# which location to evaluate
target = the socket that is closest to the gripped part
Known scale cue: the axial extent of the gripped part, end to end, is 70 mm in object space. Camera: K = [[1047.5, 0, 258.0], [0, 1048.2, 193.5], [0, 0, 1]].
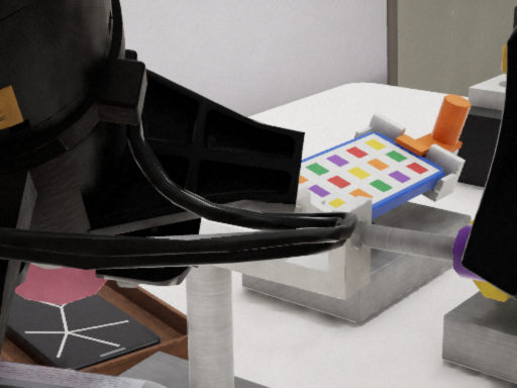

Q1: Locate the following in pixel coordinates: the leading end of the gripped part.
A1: (363, 234)
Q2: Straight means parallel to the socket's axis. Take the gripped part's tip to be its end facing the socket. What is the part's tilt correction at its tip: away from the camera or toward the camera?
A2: The tip needs 5° toward the camera.
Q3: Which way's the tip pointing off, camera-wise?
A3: Away from the camera.
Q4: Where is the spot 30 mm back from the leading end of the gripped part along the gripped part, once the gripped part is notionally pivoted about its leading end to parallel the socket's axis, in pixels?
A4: (444, 252)
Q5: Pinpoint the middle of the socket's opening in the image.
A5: (359, 233)
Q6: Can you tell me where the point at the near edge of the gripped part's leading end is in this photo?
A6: (358, 233)
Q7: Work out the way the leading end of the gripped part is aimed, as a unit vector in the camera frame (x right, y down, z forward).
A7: [-0.78, -0.11, 0.61]
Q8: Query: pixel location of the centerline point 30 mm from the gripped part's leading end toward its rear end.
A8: (441, 247)
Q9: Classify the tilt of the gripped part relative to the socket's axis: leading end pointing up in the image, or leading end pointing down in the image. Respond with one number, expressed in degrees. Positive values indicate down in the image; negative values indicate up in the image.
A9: 3
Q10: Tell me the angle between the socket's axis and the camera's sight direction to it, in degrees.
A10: 63 degrees
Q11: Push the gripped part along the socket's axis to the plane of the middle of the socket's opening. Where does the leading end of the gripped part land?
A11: (358, 233)
